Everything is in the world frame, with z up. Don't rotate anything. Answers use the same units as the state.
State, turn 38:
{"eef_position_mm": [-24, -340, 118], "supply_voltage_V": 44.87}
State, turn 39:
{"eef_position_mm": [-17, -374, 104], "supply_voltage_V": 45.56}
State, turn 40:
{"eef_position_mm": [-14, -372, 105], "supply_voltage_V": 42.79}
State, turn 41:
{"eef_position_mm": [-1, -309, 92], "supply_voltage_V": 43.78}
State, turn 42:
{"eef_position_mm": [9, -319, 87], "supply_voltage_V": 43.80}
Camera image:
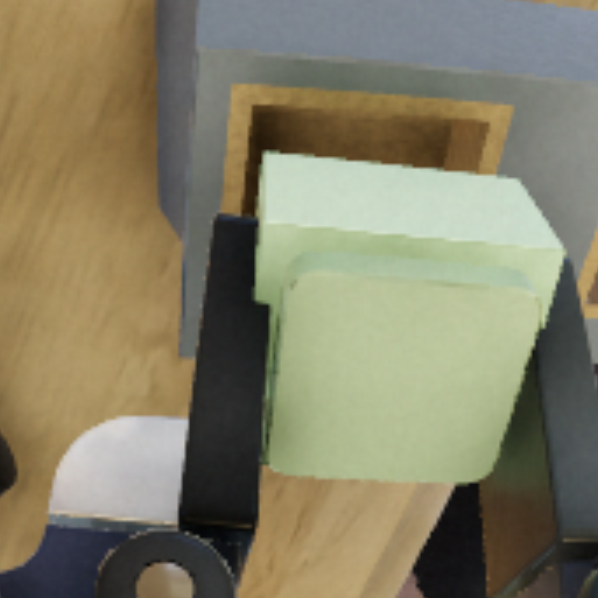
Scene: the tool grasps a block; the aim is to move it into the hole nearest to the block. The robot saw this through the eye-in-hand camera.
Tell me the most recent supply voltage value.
43.80 V
